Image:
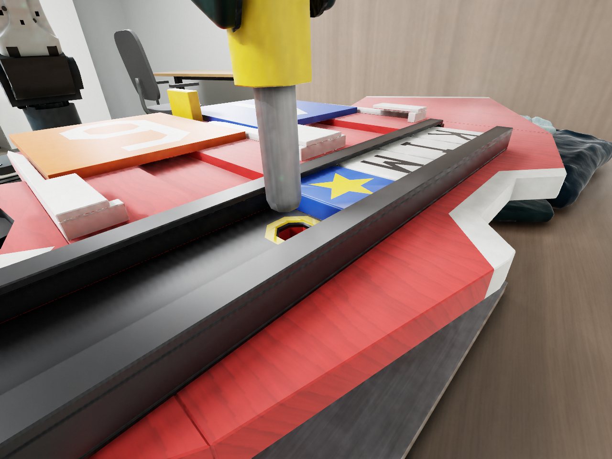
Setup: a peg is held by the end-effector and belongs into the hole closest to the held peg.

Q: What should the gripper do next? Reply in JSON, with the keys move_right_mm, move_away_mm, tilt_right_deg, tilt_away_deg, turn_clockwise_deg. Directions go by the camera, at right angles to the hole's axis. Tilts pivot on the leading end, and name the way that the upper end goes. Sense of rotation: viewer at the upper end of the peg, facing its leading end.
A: {"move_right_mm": 2.6, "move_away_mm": 6.0, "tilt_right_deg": 1, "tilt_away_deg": 1, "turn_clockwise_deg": 0}
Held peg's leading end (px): (285, 206)
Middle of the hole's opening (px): (295, 230)
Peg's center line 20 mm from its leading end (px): (278, 129)
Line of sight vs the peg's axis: 63 degrees
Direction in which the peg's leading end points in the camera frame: [0.04, 0.85, 0.52]
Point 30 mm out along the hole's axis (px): (290, 127)
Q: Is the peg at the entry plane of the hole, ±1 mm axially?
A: No
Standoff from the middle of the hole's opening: 1.1 cm
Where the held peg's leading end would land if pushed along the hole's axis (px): (287, 241)
